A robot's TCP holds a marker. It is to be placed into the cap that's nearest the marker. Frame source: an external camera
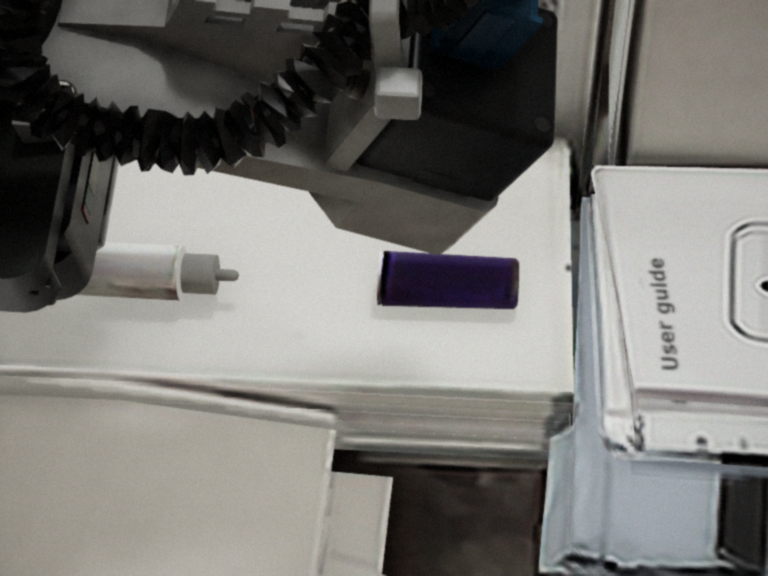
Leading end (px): (239, 275)
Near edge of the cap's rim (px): (377, 277)
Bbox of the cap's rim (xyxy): [377, 255, 380, 300]
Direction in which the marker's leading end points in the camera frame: [1.00, 0.05, -0.08]
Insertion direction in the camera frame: [1.00, 0.04, -0.05]
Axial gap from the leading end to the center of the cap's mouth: 32.2 mm
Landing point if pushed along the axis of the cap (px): (377, 281)
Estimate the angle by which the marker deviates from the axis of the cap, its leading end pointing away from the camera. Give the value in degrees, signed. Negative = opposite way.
-1
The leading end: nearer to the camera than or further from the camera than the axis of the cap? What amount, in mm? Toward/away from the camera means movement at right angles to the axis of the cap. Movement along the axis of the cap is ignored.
Unclear from this view: probably between 14.0 mm nearer and 4.0 mm further. A closer look or another angle would help.
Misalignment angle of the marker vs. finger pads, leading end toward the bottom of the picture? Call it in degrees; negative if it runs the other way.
0
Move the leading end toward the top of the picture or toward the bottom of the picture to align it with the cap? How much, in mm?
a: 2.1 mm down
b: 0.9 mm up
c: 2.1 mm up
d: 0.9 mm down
b
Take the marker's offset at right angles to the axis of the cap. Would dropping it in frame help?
No
